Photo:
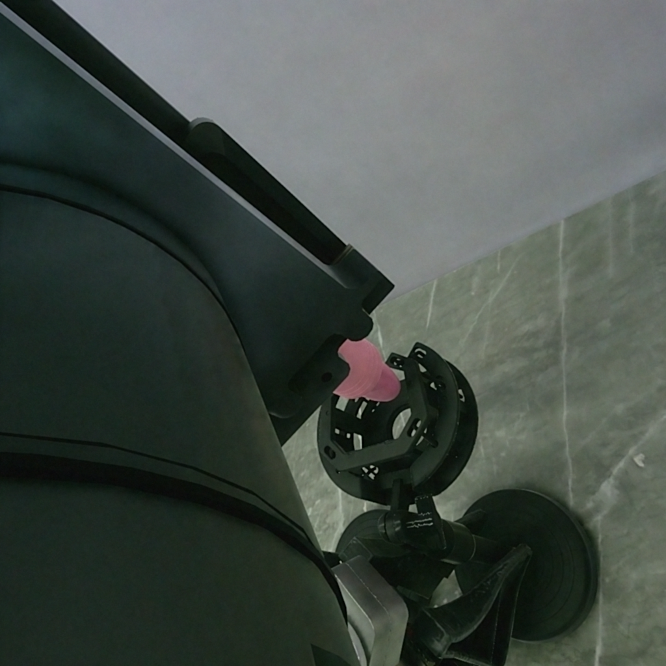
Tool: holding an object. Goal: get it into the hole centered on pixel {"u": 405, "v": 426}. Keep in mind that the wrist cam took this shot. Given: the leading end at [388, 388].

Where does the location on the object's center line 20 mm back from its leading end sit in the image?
[371, 378]
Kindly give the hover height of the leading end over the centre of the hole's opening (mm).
49.1
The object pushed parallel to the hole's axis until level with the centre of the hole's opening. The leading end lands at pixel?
[430, 413]
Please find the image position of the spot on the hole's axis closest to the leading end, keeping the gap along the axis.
[362, 403]
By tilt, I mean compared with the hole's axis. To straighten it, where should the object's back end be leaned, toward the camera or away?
It should be leaned away from the camera.
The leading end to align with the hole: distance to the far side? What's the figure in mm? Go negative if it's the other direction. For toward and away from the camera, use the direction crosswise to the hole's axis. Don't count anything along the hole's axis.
11.8
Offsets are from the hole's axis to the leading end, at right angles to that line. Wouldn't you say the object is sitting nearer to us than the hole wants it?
Yes
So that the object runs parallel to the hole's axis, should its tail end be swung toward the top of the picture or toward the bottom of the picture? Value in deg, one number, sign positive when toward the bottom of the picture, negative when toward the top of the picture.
-1
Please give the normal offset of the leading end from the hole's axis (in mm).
19.5
